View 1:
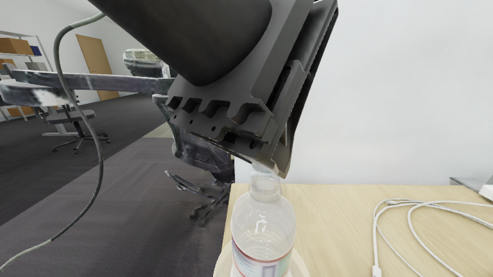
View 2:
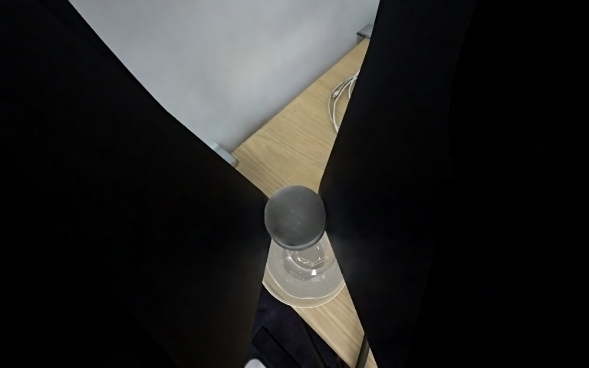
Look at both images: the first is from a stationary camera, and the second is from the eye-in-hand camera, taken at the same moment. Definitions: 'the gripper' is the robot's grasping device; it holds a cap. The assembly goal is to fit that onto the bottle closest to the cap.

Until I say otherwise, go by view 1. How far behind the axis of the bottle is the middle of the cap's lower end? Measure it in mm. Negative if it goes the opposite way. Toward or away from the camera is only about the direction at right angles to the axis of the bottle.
12
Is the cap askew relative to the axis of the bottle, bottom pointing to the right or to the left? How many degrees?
2.8° right
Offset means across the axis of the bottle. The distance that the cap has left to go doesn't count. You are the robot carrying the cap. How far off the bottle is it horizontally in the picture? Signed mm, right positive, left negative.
+1 mm
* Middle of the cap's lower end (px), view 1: (267, 164)
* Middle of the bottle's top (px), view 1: (265, 179)
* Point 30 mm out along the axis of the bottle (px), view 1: (267, 147)
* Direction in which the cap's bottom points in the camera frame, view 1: [0.04, 0.94, 0.35]
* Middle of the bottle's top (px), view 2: (312, 241)
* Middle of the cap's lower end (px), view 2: (296, 219)
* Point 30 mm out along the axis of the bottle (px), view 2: (318, 231)
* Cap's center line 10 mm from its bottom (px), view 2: (294, 214)
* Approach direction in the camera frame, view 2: [0.02, 0.41, 0.91]
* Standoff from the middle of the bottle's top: 7 mm
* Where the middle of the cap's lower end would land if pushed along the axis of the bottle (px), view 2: (296, 222)
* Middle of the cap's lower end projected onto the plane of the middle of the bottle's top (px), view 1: (267, 170)
